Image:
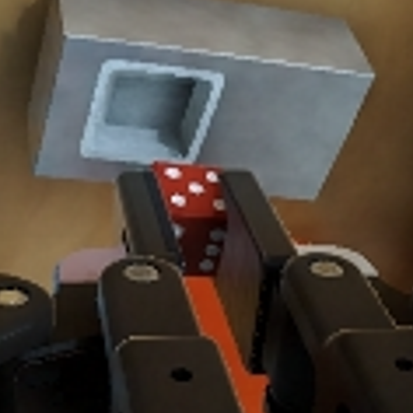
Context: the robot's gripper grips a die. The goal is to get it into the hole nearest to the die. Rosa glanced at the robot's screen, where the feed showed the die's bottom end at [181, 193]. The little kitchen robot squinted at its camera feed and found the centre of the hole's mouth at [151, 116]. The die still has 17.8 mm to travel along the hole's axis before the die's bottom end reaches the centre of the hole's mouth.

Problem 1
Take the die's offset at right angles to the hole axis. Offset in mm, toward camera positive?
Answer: -5.5 mm
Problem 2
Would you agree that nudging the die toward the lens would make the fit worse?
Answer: No
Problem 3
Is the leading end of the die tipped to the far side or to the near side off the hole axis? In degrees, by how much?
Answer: Far side, 4°
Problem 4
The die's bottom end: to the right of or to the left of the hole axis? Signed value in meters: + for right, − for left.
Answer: 0.0022
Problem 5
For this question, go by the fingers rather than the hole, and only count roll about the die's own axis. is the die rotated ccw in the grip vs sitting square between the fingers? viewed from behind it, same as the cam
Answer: no
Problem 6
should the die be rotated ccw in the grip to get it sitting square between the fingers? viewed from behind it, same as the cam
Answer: yes
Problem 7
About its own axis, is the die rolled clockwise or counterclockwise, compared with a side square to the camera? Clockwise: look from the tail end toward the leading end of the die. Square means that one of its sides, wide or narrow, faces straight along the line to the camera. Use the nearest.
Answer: Clockwise
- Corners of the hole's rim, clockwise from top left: [111, 67], [215, 80], [186, 160], [88, 150]
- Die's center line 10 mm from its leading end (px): [188, 228]
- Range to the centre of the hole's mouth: 18.4 cm
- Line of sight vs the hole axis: 40°
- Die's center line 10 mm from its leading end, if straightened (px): [190, 231]
